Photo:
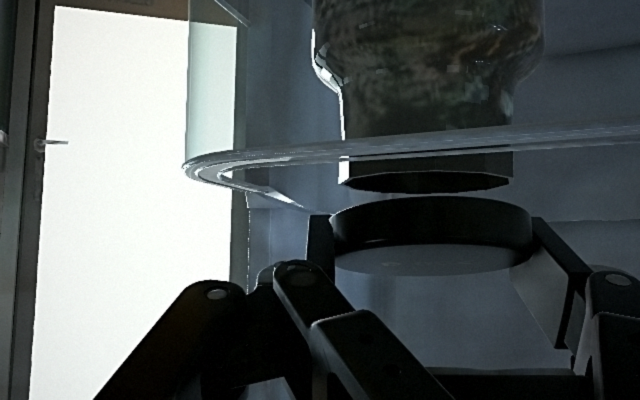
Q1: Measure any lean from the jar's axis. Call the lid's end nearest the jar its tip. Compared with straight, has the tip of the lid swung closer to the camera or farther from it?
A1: farther
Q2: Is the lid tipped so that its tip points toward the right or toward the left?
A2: Its tip points toward the left.
